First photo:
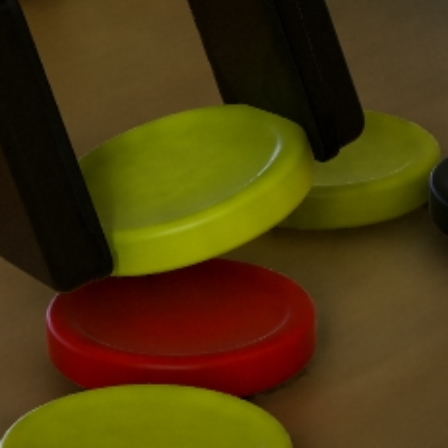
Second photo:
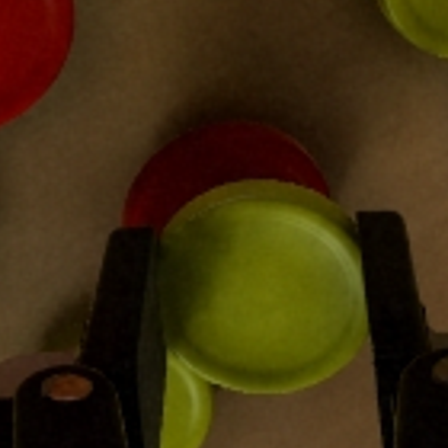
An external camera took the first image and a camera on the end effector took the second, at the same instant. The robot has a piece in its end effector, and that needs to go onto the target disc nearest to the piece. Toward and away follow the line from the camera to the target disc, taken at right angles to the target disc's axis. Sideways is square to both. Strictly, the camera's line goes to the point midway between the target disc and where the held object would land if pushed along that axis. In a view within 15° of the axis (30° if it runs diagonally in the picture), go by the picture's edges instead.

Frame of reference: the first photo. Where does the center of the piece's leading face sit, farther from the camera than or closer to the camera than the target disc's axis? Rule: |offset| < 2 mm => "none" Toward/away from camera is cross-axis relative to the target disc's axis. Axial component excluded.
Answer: none
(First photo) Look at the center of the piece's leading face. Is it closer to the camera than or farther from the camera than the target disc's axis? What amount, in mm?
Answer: Farther, 0.2 mm
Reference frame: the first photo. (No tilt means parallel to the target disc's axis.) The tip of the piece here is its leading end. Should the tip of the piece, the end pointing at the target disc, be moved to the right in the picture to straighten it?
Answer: No
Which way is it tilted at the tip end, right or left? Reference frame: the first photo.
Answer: right
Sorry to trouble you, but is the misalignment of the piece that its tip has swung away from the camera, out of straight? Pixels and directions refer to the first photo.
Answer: Yes
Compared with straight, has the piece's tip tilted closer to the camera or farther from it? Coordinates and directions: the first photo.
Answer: Farther from the camera.
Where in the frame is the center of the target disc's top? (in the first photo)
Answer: (180, 305)
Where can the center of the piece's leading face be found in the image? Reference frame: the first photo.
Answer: (186, 209)
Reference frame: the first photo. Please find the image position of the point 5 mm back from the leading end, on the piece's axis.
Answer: (173, 172)
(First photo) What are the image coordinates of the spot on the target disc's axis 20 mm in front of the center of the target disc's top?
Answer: (176, 147)
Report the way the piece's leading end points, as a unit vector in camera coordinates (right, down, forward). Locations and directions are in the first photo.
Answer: [0.32, 0.86, 0.39]
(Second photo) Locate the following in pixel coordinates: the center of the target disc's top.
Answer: (232, 230)
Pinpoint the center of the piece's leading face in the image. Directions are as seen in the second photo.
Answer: (261, 277)
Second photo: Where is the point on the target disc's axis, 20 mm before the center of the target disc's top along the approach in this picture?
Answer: (271, 309)
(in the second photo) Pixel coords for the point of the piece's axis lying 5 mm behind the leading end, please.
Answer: (262, 296)
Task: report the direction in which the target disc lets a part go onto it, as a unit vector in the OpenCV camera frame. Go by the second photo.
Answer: [-0.19, -0.36, 0.91]
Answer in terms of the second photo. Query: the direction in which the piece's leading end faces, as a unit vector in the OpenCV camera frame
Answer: [0.08, -0.32, 0.94]
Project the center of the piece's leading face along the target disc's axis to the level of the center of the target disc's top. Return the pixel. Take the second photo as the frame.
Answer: (238, 231)
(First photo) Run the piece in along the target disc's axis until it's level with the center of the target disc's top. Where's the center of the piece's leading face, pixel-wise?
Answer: (188, 305)
